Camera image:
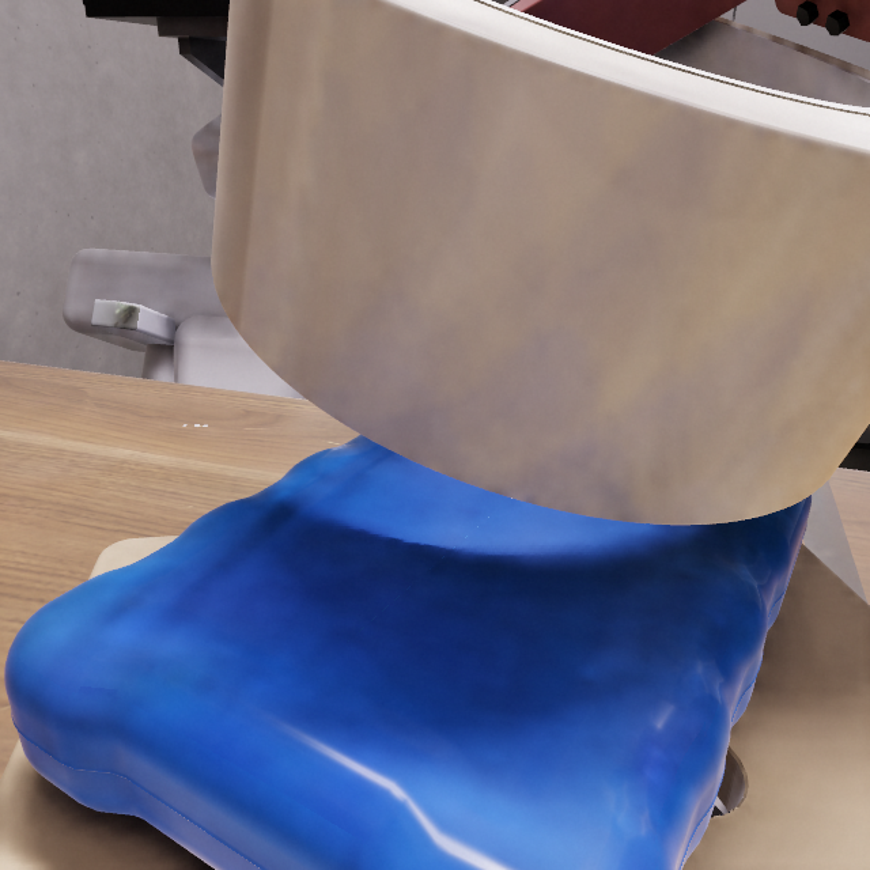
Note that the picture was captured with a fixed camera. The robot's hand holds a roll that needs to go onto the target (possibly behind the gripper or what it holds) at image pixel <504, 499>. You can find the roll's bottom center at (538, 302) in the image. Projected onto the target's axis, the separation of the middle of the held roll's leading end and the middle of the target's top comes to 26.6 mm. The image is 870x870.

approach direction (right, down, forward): [-0.02, 0.91, 0.42]
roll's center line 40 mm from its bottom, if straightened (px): (556, 66)
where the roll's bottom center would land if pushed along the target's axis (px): (529, 431)

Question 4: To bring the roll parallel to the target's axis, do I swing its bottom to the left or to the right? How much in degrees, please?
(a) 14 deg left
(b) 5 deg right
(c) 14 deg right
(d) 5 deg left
c

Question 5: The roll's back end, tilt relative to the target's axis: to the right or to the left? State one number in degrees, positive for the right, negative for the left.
14

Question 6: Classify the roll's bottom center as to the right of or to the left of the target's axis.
right

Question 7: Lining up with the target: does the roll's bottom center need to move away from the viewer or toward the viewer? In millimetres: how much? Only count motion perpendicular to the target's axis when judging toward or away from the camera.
toward, 29 mm

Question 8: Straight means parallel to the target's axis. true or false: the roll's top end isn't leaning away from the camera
true

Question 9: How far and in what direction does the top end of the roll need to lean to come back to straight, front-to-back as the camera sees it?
11° away from the camera
